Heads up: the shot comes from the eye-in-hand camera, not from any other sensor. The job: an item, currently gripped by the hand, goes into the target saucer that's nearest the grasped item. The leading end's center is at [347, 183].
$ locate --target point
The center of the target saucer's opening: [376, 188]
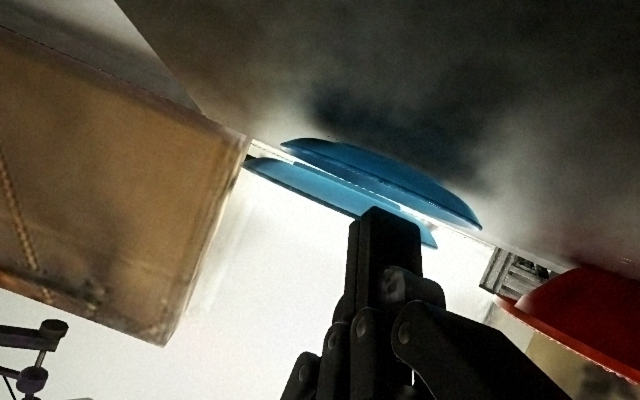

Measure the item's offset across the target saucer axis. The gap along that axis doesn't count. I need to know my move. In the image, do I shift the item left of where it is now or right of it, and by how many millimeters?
Right of it, 13.5 mm

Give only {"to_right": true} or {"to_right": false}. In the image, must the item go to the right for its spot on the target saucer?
{"to_right": true}

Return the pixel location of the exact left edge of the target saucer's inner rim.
[285, 149]

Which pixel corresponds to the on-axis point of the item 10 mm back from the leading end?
[339, 203]

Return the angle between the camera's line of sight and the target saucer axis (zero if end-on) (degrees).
86.7°

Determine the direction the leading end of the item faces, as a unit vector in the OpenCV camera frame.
[0.39, -0.92, -0.03]

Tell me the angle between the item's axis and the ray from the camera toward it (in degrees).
88.0°

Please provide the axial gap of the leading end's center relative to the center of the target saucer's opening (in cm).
0.34 cm

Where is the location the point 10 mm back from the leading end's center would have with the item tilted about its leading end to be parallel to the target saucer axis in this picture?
[339, 203]

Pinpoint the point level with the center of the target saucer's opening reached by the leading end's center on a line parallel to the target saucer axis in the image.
[350, 177]
